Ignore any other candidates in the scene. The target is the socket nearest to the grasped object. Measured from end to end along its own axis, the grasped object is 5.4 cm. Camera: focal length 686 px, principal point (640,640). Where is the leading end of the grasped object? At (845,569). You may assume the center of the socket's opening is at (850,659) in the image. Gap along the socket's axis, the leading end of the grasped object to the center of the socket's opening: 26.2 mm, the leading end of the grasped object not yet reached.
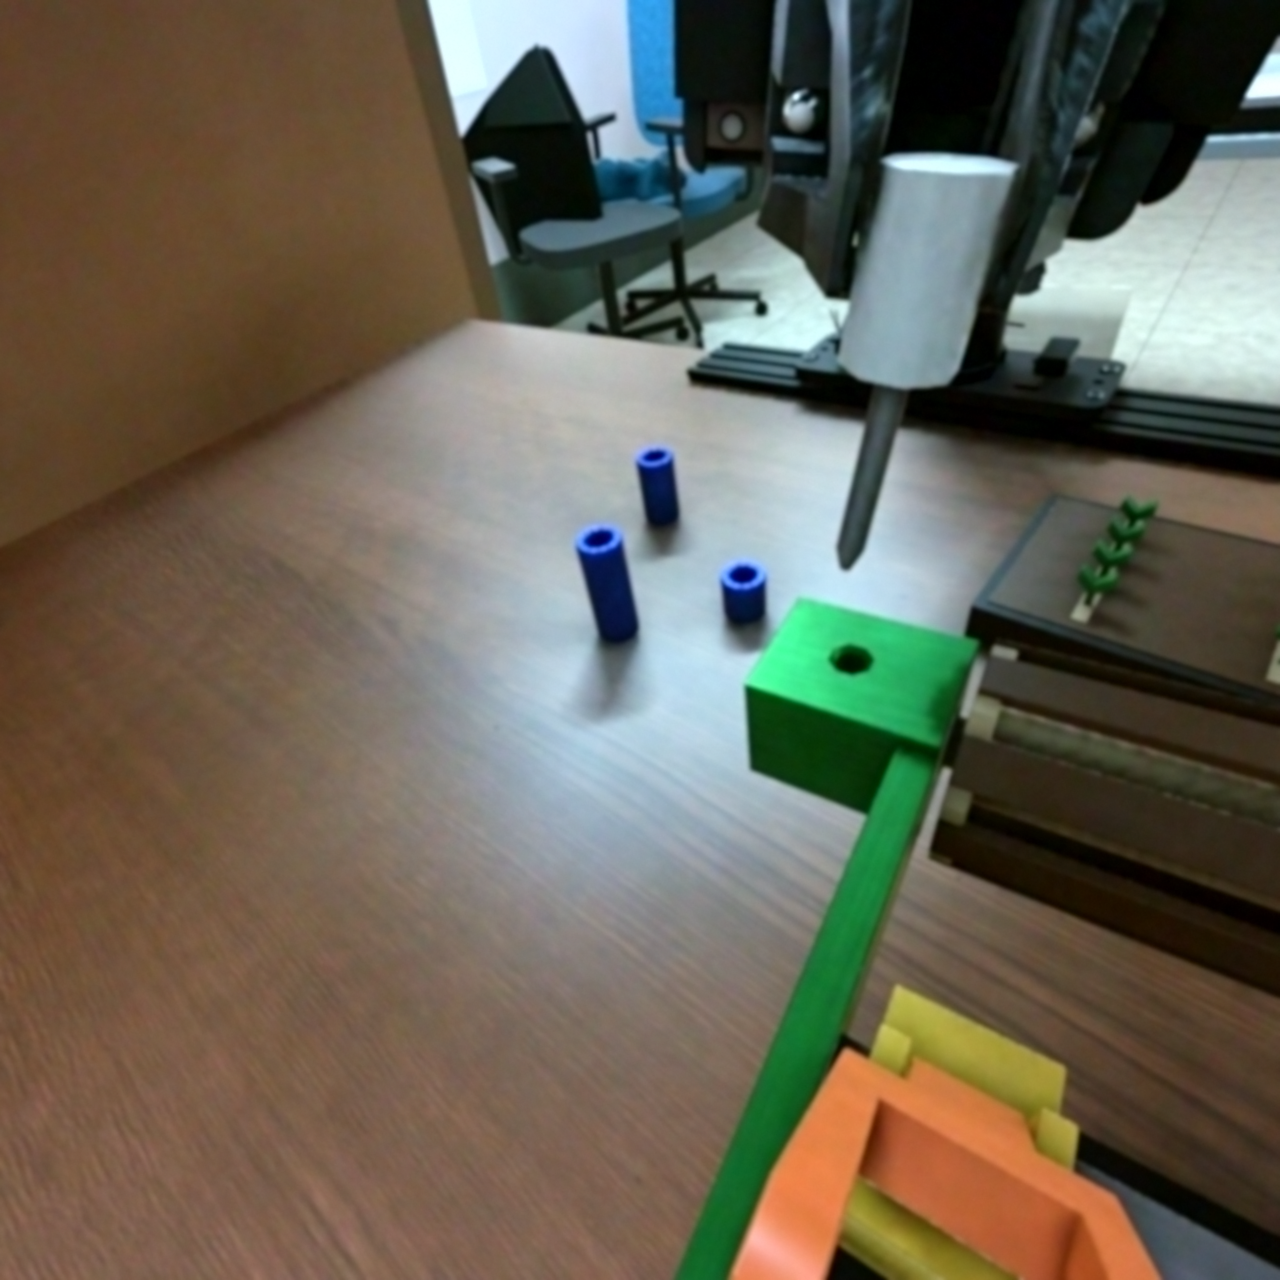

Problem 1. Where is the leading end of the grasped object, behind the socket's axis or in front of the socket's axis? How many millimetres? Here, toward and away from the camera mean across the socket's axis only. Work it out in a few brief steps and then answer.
Leading end at (845,569), socket at (850,659)
Gap along the axis ≈ 26.2 mm
Pushed straight in, it lands at (837,680)
Its miss has a component of 22.3 px toward the viewer
Scale that way ≈ 3.81 px/mm
Offset = 22.3 / 3.81 = 5.9 mm
Answer: 5.9 mm in front
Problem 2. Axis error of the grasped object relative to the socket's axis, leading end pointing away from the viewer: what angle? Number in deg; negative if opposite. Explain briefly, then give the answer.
If it were straight, the grasped object would be seen about 52° from end-on
It's seen about 56° from end-on
Its rear end leans 56 - 52 = 4° away from the viewer, so its leading end points toward the viewer
Answer: -4
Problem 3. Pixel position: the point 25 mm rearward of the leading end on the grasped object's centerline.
(883,419)
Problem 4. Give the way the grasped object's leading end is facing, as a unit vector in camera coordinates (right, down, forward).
[-0.01, 0.75, 0.66]
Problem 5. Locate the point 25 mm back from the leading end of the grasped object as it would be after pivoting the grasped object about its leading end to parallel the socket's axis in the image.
(855,424)
